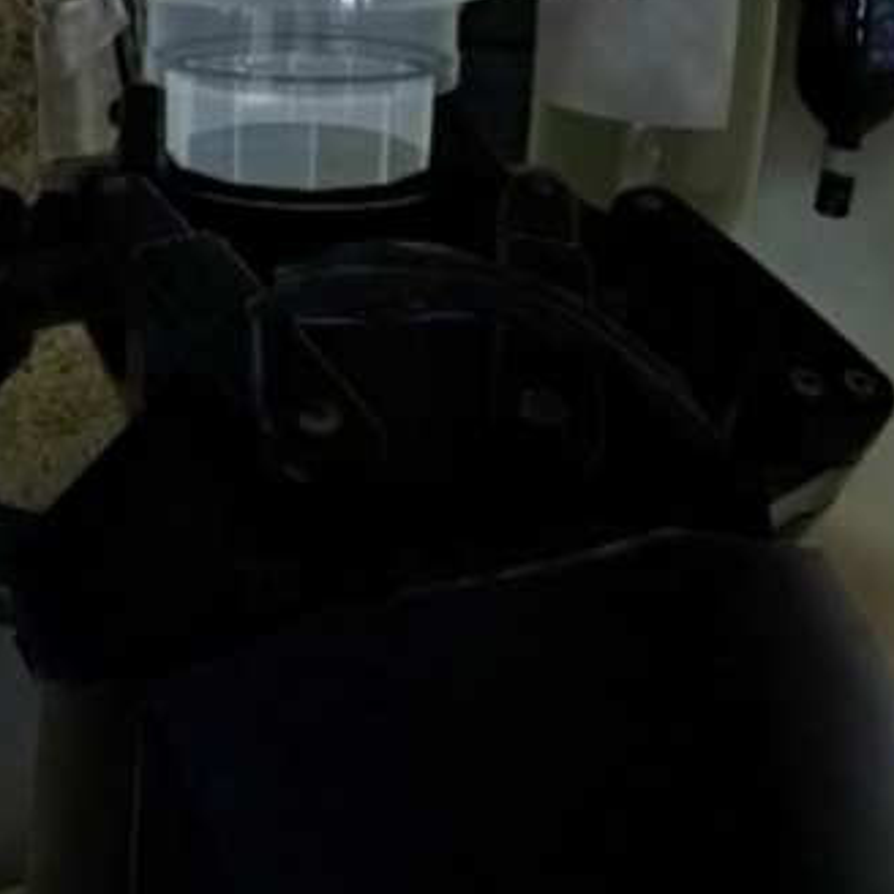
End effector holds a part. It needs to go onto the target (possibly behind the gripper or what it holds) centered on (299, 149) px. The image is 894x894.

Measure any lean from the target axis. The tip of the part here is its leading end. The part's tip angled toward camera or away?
away

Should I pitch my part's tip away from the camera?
No.

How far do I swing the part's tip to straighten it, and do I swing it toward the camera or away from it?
5°, toward the camera
